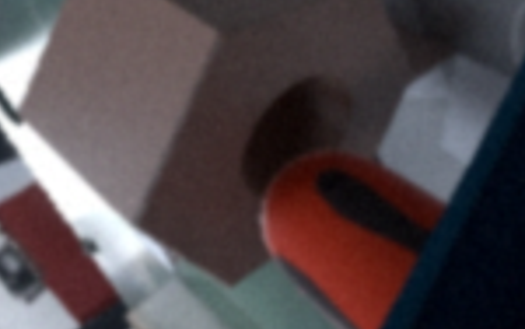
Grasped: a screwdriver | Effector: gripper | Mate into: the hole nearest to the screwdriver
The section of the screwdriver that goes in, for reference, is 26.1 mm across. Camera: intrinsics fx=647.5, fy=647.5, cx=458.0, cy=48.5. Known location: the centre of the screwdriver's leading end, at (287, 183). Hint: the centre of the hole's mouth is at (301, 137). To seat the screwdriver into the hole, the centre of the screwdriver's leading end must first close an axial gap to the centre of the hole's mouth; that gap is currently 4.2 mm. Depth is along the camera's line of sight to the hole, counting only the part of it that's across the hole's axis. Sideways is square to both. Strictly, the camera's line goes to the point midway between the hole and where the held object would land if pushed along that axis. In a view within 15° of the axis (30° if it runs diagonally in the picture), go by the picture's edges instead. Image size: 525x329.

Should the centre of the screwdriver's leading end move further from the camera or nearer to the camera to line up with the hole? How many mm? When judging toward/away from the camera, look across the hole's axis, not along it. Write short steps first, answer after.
Leading end at (287, 183), hole at (301, 137)
Gap along the axis ≈ 4.2 mm
Pushed straight in, it lands at (272, 172)
Its miss has a component of 1.3 px nearer to the camera
Scale that way ≈ 3.08 px/mm
Offset = 1.3 / 3.08 = 0.4 mm
Answer: Further, 0.4 mm
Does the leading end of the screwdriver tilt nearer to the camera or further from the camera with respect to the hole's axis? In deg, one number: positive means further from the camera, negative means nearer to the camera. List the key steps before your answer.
Leading end at (287, 183)
20 mm back along its center line: (368, 243)
If it were straight, that would be at (364, 243)
The difference has a component of 4.0 px further from the camera
At about 2.54 px/mm, that's 4.0 / 2.54 = 1.6 mm
Its back end leans asin(1.6 / 20) = 5° that way, so its leading end points nearer to the camera
Answer: -5
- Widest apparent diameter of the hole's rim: 145 px
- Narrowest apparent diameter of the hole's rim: 82 px
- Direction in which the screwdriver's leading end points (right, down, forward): [-0.81, -0.43, 0.40]
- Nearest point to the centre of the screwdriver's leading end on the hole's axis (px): (316, 147)
